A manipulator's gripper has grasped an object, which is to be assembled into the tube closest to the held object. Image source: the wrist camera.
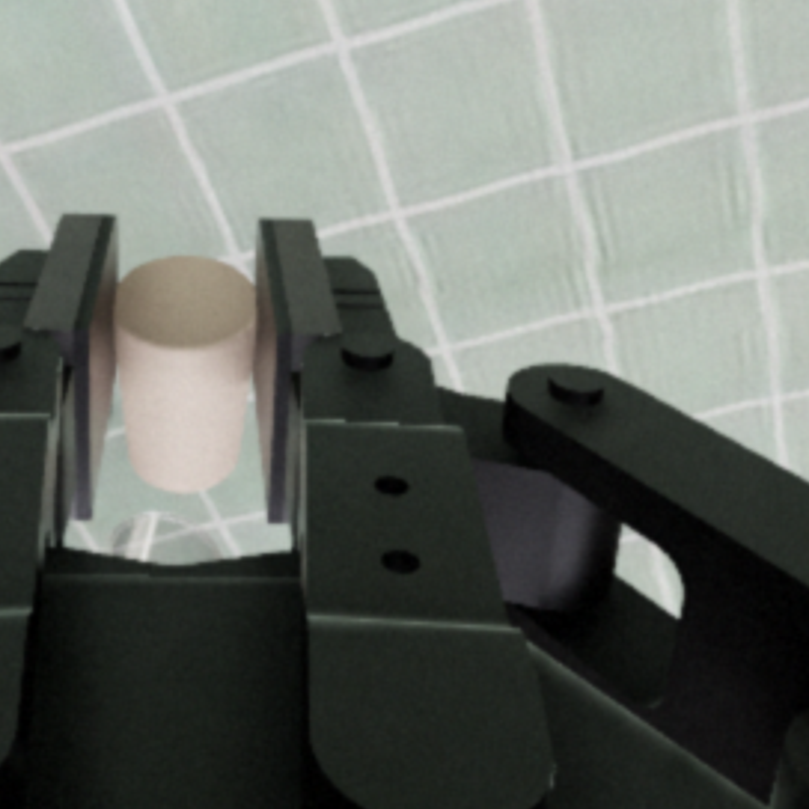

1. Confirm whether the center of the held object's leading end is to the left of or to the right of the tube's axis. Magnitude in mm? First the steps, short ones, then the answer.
Leading end at (183, 452), tube at (164, 562)
Gap along the axis ≈ 25.9 mm
Pushed straight in, it lands at (150, 560)
Its miss has a component of 14.4 px to the left
Scale that way ≈ 6.58 px/mm
Offset = 14.4 / 6.58 = 2.2 mm
Answer: left, 2.2 mm
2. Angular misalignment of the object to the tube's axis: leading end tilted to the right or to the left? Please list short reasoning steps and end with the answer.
Leading end at (183, 452)
20 mm back along its center line: (185, 345)
If it were straight, that would be at (214, 354)
The difference has a component of 30.9 px to the left
At about 7.75 px/mm, that's 30.9 / 7.75 = 4.0 mm
Its back end leans asin(4.0 / 20) = 12° that way, so its leading end points to the right
Answer: right
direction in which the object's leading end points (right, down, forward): [-0.03, 0.79, 0.61]
